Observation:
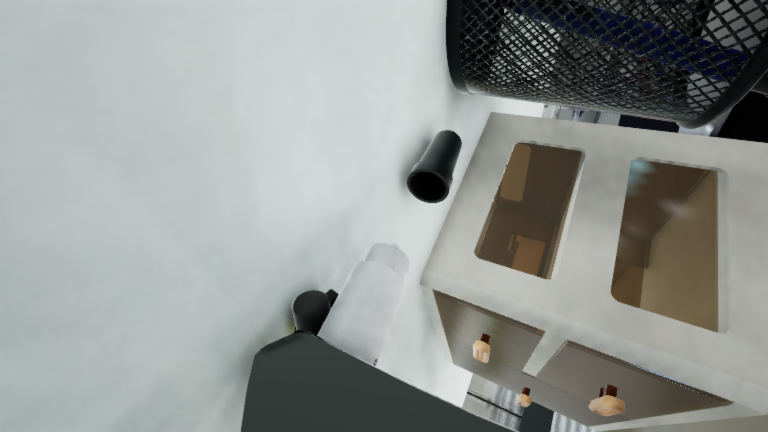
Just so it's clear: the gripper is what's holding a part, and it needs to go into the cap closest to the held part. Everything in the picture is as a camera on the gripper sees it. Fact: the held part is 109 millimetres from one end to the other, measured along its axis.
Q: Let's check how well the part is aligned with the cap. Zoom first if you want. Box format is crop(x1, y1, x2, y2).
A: crop(230, 60, 560, 390)
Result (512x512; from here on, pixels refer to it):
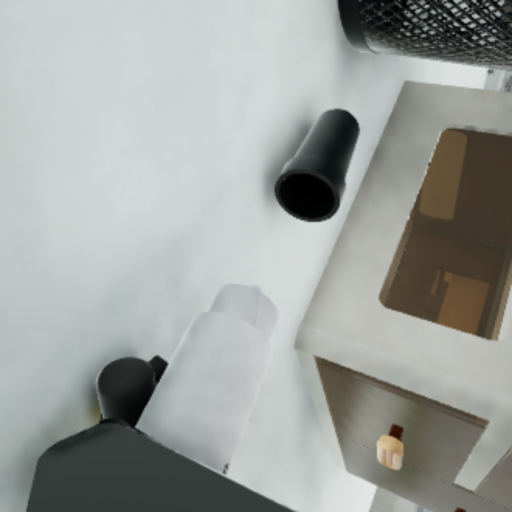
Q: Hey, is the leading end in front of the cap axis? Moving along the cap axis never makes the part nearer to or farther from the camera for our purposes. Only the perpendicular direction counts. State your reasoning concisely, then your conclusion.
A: Leading end at (256,287), cap at (306,196)
Gap along the axis ≈ 34.2 mm
Pushed straight in, it lands at (306,181)
Its miss has a component of 13.7 px toward the viewer
Scale that way ≈ 3.12 px/mm
Offset = 13.7 / 3.12 = 4.4 mm
So: Yes
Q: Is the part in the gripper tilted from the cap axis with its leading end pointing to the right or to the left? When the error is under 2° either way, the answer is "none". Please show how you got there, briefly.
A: Leading end at (256,287)
30 mm back along its center line: (191,429)
If it were straight, that would be at (189,428)
The difference has a component of 2.1 px to the right
At about 6.42 px/mm, that's 2.1 / 6.42 = 0.3 mm
Its back end leans asin(0.3 / 30) = 1° that way, so its leading end points to the left
So: none
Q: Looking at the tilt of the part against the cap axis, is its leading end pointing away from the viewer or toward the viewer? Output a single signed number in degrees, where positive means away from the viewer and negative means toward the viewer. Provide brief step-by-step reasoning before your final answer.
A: If it were straight, the part would be seen about 54° from end-on
It's seen about 54° from end-on
Its back end leans 54 - 54 = 0°
So: 0
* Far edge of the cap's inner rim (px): (297,215)
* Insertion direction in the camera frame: [0.37, -0.68, 0.64]
